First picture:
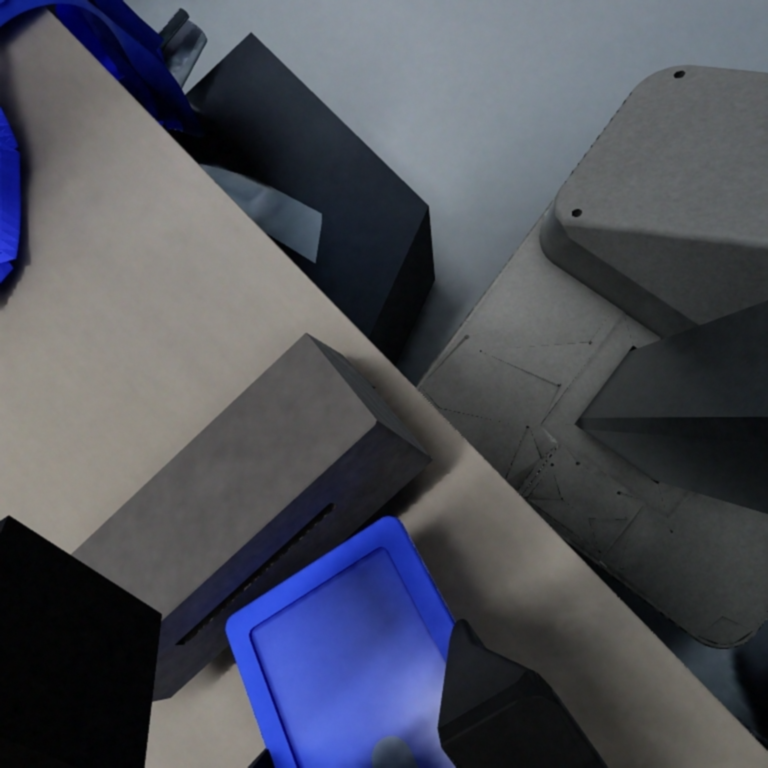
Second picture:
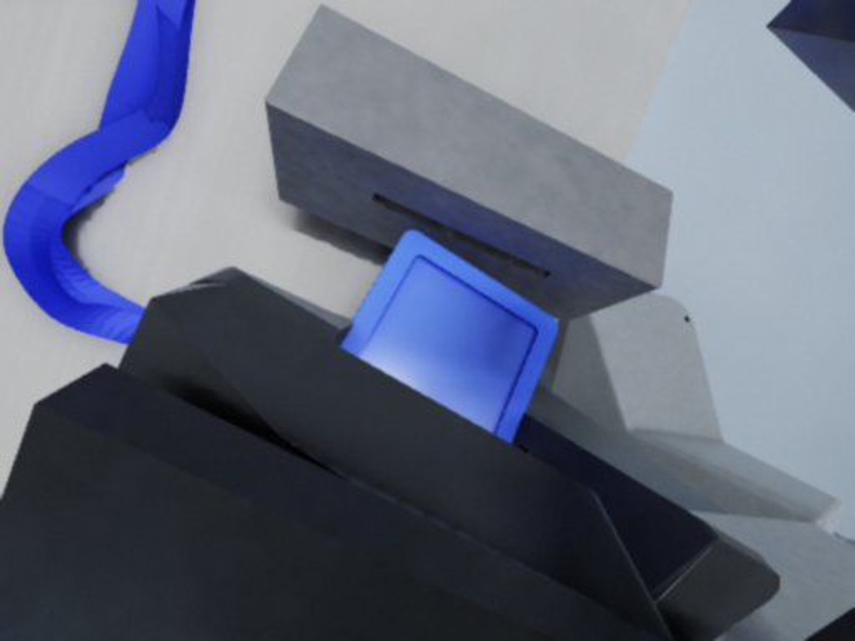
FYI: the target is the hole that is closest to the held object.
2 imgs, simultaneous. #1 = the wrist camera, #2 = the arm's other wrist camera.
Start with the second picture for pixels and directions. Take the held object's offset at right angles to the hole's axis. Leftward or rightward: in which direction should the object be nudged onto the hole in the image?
Leftward

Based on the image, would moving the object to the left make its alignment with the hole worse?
No

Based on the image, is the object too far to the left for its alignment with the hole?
No

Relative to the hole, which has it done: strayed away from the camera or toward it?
away

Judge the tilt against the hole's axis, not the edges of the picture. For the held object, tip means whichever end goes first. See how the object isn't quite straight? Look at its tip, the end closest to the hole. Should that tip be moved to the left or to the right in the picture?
Left

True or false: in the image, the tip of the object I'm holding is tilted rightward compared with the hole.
True

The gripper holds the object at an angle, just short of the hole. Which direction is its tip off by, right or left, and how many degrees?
Right, 9 degrees
